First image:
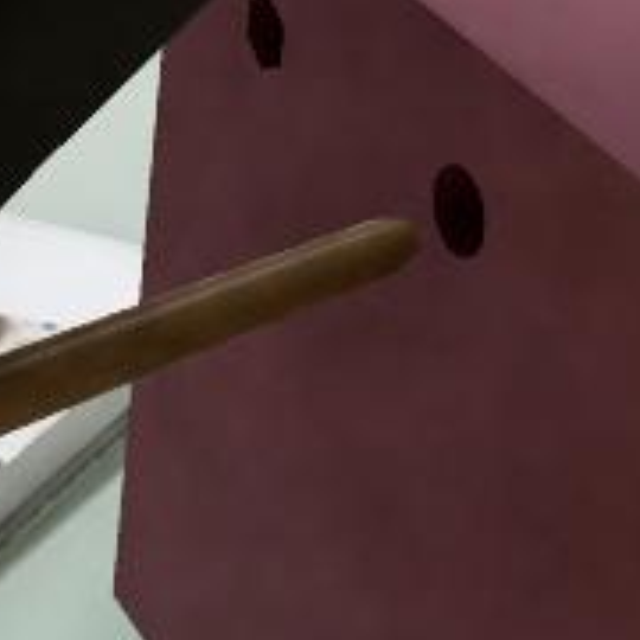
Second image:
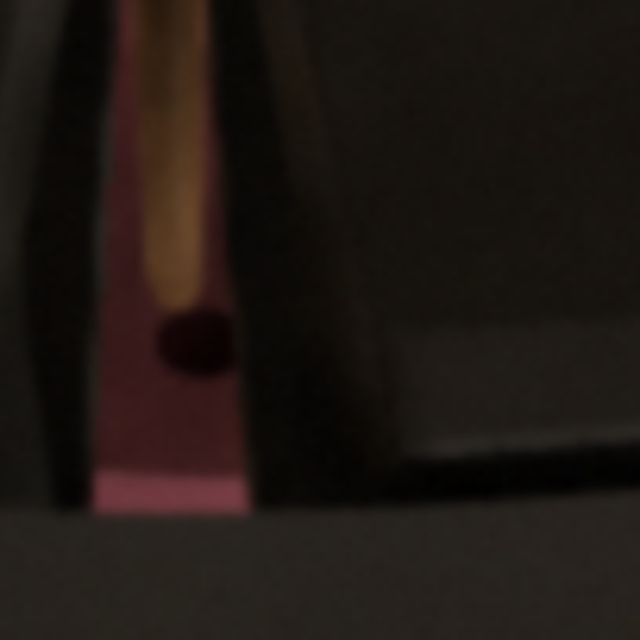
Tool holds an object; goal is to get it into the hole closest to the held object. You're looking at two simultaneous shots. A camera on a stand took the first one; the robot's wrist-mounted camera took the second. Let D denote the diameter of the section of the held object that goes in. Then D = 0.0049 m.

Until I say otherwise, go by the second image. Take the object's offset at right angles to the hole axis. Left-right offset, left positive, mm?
1.8 mm
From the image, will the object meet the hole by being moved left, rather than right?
No
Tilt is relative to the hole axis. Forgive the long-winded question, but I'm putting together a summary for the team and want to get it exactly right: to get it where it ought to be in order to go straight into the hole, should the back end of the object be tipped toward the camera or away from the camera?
Toward
